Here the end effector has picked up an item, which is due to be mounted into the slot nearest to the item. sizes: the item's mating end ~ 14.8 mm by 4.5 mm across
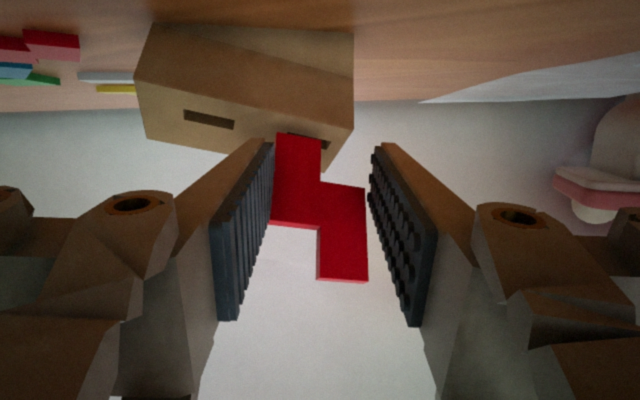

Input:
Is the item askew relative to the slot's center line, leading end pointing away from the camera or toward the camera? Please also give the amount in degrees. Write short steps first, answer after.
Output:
If it were straight, the item would be seen about 54° from end-on
It's seen about 56° from end-on
Its back end leans 56 - 54 = 2° away from the camera, so its leading end points toward the camera
=> Toward, 2°
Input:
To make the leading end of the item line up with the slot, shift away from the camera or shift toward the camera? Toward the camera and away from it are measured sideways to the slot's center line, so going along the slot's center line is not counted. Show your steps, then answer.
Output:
Leading end at (297, 139), slot at (307, 141)
Gap along the axis ≈ 3.7 mm
Pushed straight in, it lands at (298, 130)
Its miss has a component of 10.2 px toward the camera
Scale that way ≈ 1.77 px/mm
Offset = 10.2 / 1.77 = 5.8 mm
=> Away
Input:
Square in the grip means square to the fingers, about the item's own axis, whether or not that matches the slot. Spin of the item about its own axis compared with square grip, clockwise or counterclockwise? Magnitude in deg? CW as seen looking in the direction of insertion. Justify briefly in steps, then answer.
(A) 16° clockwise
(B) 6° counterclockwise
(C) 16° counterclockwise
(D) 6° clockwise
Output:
Across its leading end, its midline runs from (275, 135) to (319, 143)
Square in the fingers, that would run from (275, 138) to (320, 140)
So it's rolled about 16° clockwise
=> A
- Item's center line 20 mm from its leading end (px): (295, 195)
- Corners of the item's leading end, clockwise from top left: (276, 131), (321, 139), (317, 147), (274, 139)
